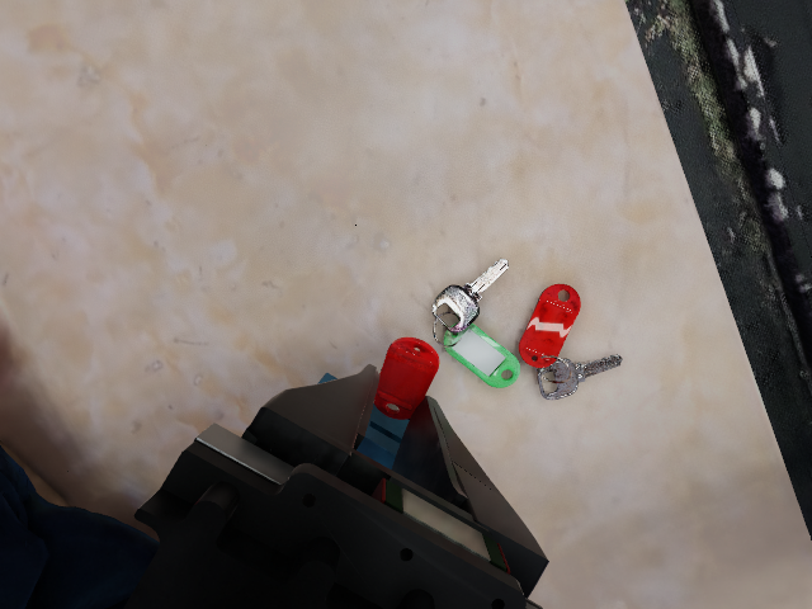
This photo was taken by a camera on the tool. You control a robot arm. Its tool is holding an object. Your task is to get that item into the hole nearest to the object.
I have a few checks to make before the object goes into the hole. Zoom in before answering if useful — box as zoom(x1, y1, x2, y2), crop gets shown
zoom(300, 340, 480, 520)
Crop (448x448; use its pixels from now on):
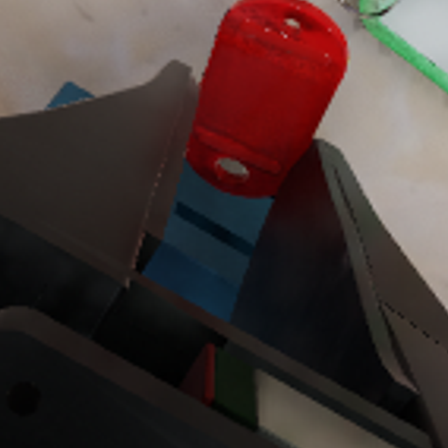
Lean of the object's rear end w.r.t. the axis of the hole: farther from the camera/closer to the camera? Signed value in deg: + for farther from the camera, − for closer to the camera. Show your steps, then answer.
If it were straight, the object would be seen about 56° from end-on
It's seen about 38° from end-on
Its rear end leans 56 - 38 = 18° closer to the camera, so its leading end points farther from the camera
Final answer: -18
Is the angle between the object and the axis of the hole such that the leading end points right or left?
Right
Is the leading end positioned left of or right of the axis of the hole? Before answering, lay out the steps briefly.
Leading end at x=224, y=187, hole at x=229, y=238
Gap along the axis ≈ 9.4 mm
Pushed straight in, it lands at x=201, y=222
Its miss has a component of 31.8 px left
Scale that way ≈ 5.26 px/mm
Offset = 31.8 / 5.26 = 6.0 mm
Final answer: Left
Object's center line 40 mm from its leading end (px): x=285, y=42
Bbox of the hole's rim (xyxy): [173, 201, 283, 275]
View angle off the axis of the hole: 54°
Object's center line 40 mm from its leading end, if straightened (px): x=331, y=22
